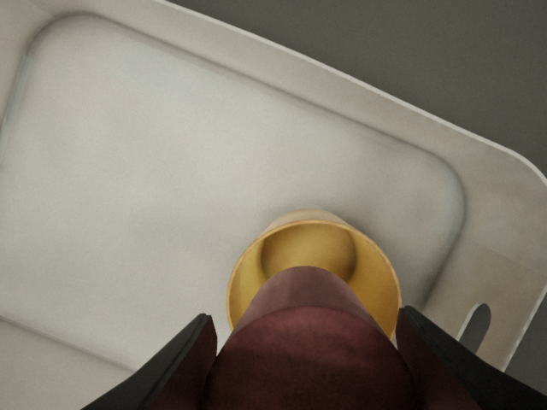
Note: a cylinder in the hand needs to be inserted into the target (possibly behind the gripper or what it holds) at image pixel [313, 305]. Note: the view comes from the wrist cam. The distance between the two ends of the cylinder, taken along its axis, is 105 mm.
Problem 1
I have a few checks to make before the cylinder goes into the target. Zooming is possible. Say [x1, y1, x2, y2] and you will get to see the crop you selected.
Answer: [140, 90, 460, 410]
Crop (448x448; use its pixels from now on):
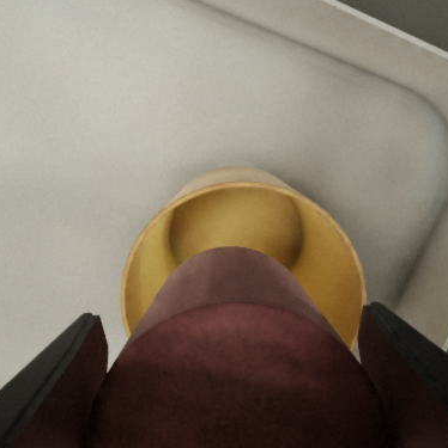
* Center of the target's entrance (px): (242, 301)
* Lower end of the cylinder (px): (231, 326)
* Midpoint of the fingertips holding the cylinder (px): (223, 324)
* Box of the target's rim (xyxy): [125, 187, 360, 409]
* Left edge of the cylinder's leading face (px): (151, 331)
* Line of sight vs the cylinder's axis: 10°
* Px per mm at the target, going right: 3.2
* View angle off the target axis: 21°
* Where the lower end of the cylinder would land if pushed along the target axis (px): (229, 291)
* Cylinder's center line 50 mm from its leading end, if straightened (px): (236, 418)

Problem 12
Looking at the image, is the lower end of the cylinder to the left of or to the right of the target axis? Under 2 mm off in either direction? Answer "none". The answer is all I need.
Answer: Left

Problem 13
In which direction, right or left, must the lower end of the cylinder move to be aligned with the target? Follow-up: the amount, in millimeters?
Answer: Right, 3.8 mm

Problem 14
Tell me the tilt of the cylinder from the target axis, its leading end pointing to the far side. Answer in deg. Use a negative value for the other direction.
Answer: 13

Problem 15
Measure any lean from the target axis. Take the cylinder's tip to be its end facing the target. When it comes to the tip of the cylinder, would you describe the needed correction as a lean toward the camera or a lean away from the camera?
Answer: Toward

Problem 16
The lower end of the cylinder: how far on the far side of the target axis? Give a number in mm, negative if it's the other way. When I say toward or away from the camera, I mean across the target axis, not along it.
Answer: -3.8

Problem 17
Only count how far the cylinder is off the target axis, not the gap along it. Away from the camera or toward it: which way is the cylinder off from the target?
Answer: toward
